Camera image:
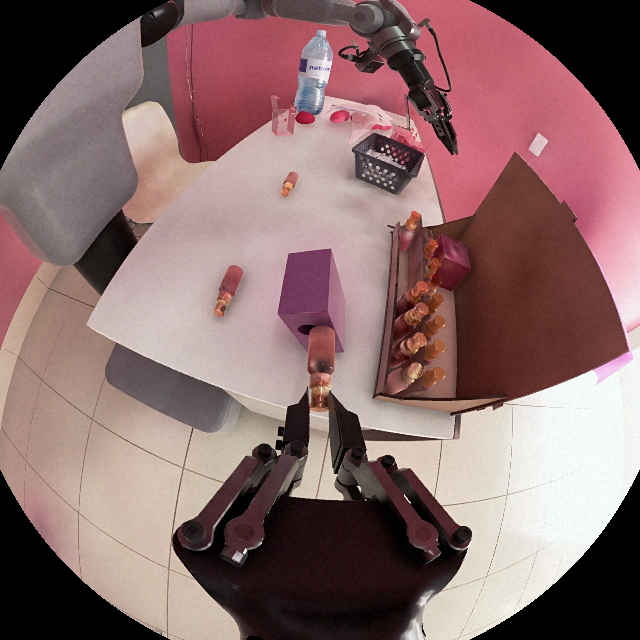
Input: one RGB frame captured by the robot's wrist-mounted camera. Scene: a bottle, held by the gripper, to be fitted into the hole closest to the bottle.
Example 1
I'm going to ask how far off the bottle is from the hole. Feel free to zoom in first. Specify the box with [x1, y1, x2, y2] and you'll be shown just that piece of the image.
[250, 290, 390, 430]
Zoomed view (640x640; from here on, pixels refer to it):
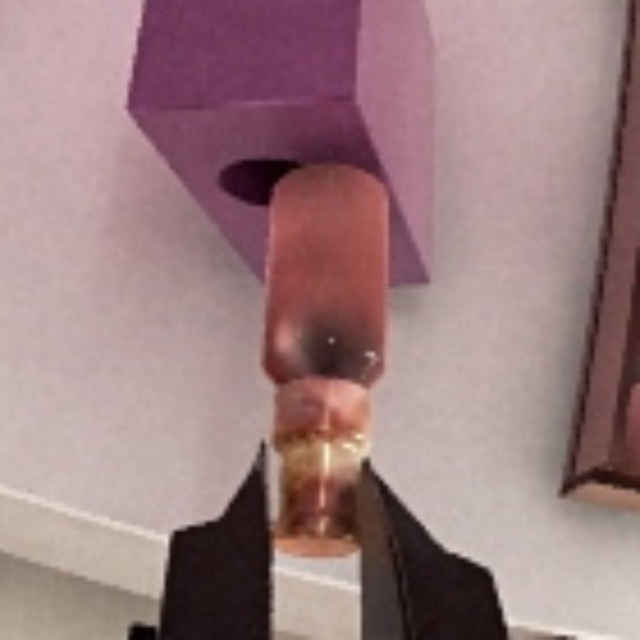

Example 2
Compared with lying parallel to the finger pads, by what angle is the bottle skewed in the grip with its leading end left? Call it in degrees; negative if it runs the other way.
3

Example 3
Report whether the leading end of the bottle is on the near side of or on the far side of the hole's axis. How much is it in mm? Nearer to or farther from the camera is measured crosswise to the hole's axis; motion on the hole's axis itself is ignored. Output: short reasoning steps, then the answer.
Leading end at (330, 190), hole at (275, 184)
Gap along the axis ≈ 3.6 mm
Pushed straight in, it lands at (331, 170)
Its miss has a component of 18.5 px to the near side
Scale that way ≈ 2.54 px/mm
Offset = 18.5 / 2.54 = 7.3 mm
Final answer: near side, 7.3 mm

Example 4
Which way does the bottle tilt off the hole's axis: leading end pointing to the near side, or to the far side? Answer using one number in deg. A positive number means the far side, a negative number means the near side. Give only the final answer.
8

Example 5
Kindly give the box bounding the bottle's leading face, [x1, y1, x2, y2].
[273, 158, 387, 219]

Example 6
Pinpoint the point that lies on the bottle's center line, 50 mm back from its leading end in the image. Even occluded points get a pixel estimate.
(318, 488)

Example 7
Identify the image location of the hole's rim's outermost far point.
(274, 208)

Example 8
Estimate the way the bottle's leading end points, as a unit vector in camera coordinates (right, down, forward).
[0.04, -0.82, 0.57]

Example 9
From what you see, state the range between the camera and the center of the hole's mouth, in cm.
18.9 cm

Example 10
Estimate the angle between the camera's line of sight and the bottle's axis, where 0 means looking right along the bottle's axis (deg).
58°

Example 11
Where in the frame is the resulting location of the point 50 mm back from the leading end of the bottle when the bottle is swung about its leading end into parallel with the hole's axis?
(309, 498)

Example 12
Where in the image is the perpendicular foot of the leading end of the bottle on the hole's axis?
(273, 204)
